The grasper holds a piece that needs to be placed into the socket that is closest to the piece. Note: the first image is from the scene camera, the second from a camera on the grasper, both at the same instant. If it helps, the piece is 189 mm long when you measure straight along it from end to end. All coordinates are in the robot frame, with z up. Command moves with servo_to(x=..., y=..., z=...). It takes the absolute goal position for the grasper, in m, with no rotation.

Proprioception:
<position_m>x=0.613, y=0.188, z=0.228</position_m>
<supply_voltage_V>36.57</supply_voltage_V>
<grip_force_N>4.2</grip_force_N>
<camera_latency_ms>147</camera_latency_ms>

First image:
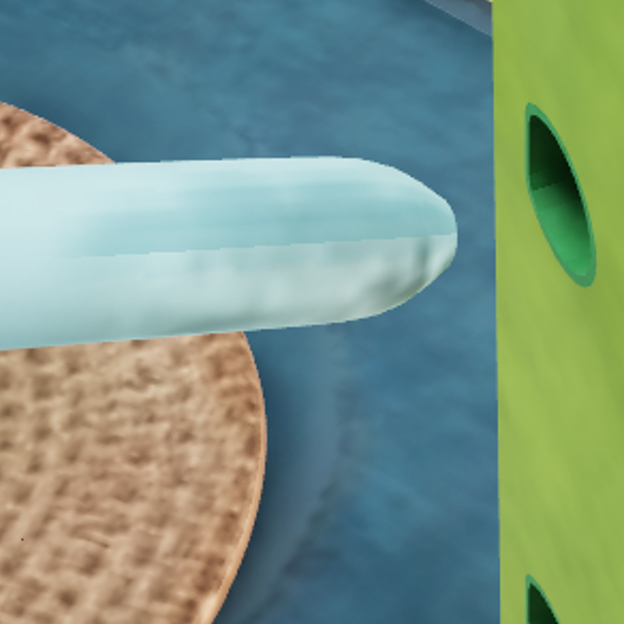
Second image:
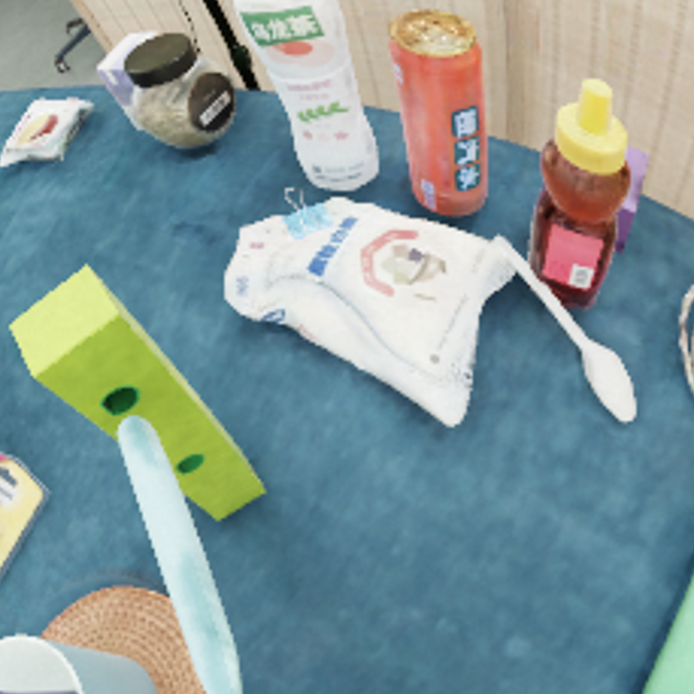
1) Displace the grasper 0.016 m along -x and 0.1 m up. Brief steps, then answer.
Now at x=0.613, y=0.188, z=0.228
Move by x=-0.016, y=0.000, z=0.100
x: 0.613 - 0.016 = 0.597
y: 0.188 + 0.000 = 0.188
z: 0.228 + 0.100 = 0.328
Answer: servo_to(x=0.597, y=0.188, z=0.328)
